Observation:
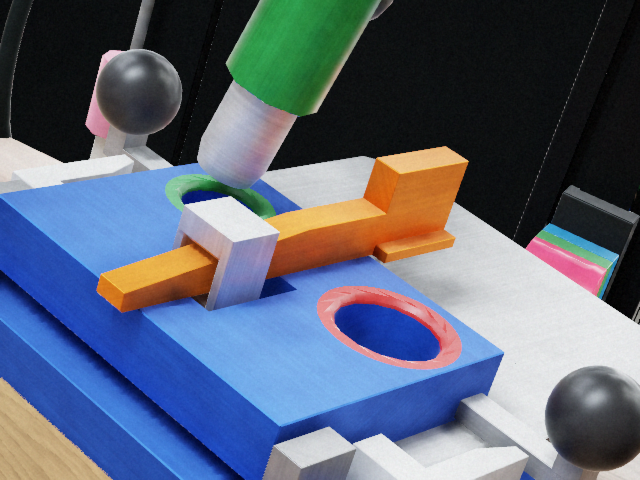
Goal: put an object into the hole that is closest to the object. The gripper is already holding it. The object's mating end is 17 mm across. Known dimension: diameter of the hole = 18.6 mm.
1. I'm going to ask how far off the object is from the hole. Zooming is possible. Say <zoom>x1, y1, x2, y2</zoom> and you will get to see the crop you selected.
<zoom>80, 0, 470, 390</zoom>
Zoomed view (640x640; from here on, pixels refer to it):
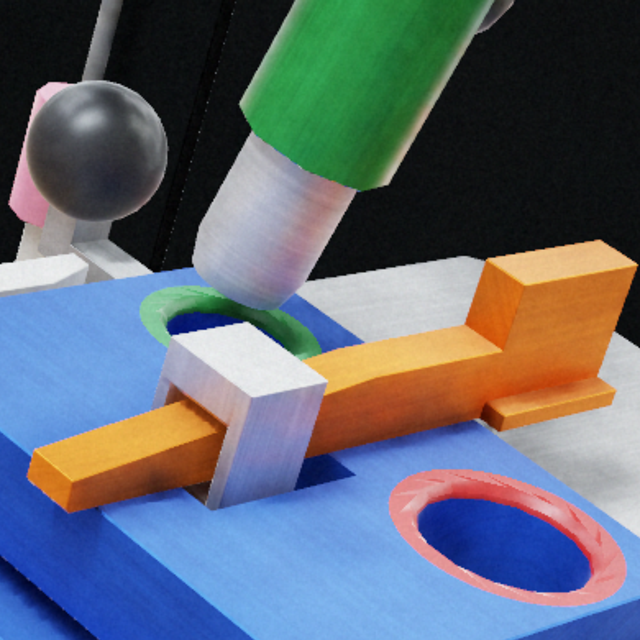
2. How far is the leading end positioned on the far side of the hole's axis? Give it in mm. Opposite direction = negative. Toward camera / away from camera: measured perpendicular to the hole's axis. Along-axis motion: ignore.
3.5
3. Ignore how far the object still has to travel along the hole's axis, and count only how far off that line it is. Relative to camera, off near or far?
Far
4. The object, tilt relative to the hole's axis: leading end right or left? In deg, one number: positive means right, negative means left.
-12
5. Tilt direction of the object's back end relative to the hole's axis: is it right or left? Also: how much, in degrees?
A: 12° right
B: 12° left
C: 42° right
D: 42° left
A
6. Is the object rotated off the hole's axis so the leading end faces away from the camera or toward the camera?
toward
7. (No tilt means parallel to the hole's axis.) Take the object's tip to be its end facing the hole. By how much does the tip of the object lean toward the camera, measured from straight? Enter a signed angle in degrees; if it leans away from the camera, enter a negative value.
3°
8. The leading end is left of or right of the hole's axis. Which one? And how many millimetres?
left, 1.3 mm
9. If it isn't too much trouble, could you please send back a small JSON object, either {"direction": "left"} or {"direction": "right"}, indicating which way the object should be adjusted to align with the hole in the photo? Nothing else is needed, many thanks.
{"direction": "right"}
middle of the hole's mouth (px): (231, 331)
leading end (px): (236, 282)
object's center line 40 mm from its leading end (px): (368, 46)
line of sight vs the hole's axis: 65°
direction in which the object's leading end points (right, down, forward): [-0.48, 0.80, 0.36]
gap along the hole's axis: 6.1 mm
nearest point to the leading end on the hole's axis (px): (242, 294)
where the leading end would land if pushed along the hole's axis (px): (225, 319)
